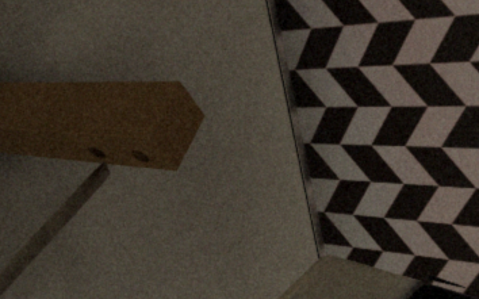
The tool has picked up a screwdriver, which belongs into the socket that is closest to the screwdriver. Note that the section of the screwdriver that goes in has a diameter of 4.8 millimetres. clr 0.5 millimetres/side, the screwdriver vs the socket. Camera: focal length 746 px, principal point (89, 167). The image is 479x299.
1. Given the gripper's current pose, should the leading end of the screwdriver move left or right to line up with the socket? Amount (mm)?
Left, 5.1 mm

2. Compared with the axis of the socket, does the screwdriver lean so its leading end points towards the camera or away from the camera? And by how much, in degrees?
Away, 10.7°

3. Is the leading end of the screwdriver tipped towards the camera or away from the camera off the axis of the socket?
Away

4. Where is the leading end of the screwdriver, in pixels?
(107, 167)

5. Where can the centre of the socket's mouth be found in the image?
(96, 152)

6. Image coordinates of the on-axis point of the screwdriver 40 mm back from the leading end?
(24, 257)

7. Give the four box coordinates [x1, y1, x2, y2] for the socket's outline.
[88, 146, 105, 158]

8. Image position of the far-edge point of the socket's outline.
(95, 155)

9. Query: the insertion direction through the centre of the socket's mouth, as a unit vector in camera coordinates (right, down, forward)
[0.45, -0.81, 0.36]

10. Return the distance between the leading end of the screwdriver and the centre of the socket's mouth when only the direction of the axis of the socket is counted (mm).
3.3 mm

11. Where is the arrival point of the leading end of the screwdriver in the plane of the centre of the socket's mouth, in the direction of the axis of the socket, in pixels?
(112, 158)

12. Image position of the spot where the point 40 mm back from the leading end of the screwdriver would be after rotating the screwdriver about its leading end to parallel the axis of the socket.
(44, 281)
